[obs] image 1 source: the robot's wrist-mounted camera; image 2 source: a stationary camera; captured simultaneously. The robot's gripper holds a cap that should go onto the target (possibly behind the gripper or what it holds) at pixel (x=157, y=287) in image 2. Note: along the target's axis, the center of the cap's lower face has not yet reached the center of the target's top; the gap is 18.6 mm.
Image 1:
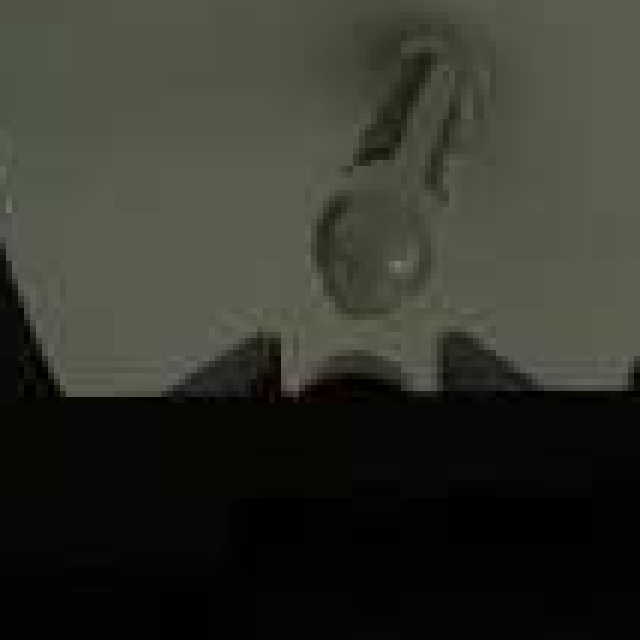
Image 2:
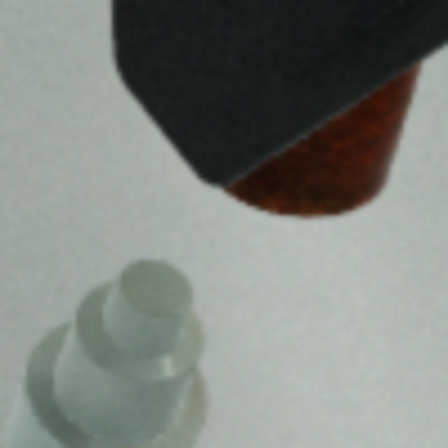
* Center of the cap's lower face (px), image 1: (360, 419)
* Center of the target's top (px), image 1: (356, 295)
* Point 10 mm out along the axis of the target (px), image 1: (346, 330)
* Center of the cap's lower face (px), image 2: (296, 162)
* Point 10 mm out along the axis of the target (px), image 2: (187, 211)
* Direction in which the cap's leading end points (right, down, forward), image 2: [-0.16, 0.84, 0.51]
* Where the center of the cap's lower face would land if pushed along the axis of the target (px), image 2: (232, 307)
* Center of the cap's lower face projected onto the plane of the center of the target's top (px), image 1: (378, 343)
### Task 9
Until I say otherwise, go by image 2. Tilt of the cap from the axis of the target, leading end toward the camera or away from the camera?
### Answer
Toward
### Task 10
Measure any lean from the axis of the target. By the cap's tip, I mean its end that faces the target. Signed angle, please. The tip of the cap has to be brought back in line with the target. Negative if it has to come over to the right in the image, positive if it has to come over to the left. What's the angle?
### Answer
11.7°
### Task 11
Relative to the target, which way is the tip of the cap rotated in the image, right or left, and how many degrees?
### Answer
Right, 11.7 degrees
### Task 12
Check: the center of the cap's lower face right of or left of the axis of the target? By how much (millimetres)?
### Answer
Right, 7 mm
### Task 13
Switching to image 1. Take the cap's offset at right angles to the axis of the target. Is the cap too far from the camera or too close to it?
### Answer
Too far from the camera, by 5 mm.
